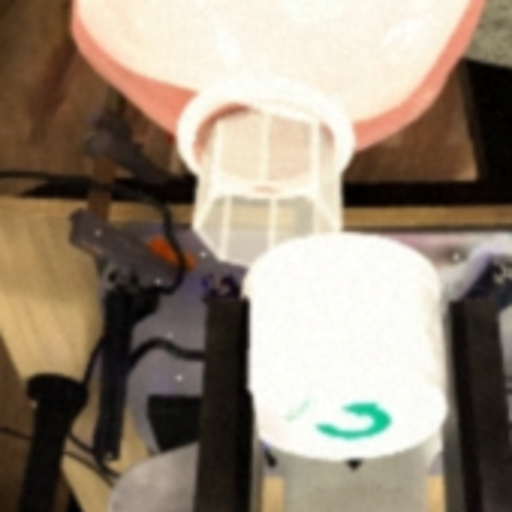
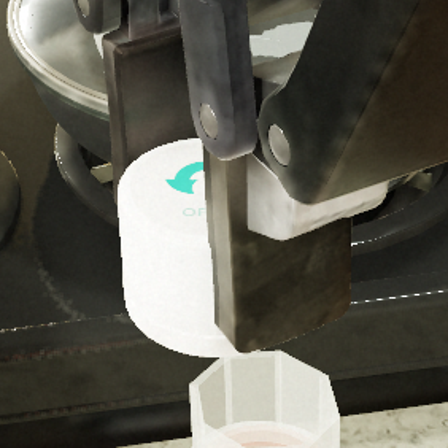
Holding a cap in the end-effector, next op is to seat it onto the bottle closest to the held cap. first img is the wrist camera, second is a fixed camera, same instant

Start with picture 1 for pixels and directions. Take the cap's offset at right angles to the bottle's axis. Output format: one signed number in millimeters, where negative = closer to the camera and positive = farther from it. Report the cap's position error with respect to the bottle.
-2.3

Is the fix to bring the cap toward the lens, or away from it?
Away from the lens, 2.3 mm.

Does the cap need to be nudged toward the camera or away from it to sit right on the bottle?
Away from it

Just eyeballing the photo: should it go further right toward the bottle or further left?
It should go further left.

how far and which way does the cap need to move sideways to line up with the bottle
12.3 mm left

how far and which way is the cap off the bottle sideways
12.3 mm right
